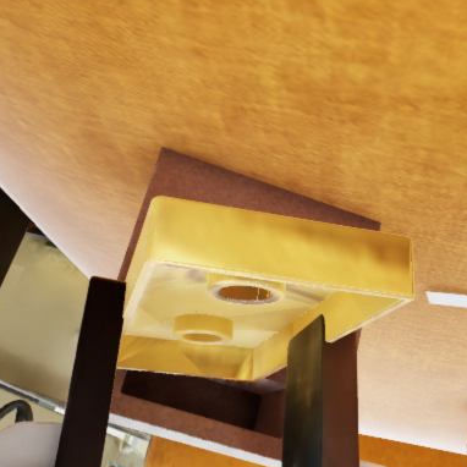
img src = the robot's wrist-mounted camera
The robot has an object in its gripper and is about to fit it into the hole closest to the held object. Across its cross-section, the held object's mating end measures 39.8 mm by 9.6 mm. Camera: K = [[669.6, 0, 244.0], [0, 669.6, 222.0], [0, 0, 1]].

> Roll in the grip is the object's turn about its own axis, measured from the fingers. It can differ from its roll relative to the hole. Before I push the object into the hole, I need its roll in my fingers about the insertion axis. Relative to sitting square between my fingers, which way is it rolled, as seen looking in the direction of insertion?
Counterclockwise

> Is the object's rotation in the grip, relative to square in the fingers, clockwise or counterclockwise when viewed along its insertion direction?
Counterclockwise

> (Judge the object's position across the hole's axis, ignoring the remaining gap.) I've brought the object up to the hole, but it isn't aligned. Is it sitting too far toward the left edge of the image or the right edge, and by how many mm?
The left edge, 8 mm

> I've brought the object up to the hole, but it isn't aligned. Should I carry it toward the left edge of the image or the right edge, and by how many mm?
The right edge, 8 mm

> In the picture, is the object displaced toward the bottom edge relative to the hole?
No

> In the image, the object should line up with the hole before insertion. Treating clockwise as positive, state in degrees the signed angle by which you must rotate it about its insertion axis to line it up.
+10°

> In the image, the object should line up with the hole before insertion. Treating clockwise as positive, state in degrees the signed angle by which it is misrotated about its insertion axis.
-10°

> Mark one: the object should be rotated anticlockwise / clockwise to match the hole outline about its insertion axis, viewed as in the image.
clockwise

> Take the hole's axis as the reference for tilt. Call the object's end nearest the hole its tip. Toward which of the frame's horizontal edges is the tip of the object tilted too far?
Toward the bottom edge
